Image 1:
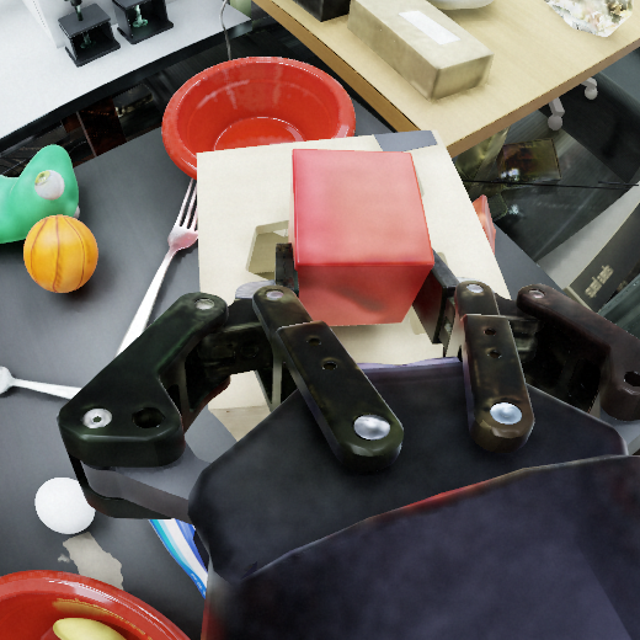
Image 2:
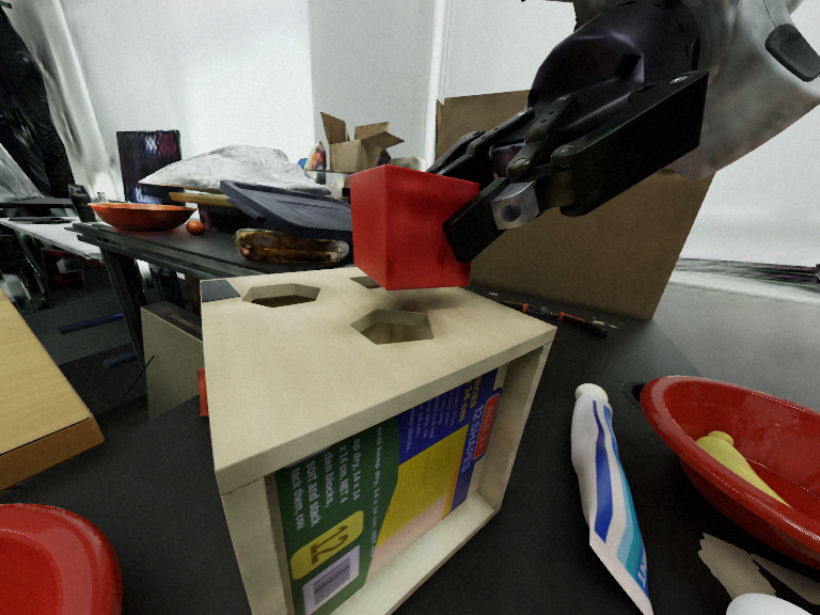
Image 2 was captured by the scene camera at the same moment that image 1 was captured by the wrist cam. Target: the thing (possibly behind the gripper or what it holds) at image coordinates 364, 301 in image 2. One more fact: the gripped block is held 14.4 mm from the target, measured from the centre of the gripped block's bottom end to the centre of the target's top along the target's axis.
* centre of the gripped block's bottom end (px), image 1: (343, 273)
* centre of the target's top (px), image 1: (349, 244)
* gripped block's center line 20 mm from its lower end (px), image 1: (348, 251)
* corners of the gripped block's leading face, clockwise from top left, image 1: (288, 226), (388, 223), (402, 323), (289, 328)
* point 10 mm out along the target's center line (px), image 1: (352, 233)
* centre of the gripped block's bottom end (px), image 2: (408, 275)
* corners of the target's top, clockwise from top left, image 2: (197, 280), (398, 262), (561, 326), (211, 474)
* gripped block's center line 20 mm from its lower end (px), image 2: (413, 237)
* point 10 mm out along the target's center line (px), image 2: (364, 283)
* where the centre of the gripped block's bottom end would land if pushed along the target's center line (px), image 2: (407, 300)
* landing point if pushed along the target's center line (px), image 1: (339, 288)
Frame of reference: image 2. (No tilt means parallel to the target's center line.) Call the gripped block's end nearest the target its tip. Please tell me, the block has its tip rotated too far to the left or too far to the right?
Too far to the left.
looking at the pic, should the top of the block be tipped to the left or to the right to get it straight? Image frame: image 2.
left
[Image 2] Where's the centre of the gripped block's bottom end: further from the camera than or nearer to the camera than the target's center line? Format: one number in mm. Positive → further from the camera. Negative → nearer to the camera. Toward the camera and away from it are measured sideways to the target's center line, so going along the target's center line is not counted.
4.0
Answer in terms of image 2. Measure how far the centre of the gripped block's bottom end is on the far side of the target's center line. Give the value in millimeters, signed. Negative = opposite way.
4.0
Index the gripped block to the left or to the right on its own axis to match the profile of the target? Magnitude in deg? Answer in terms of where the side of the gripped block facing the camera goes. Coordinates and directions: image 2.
7° right
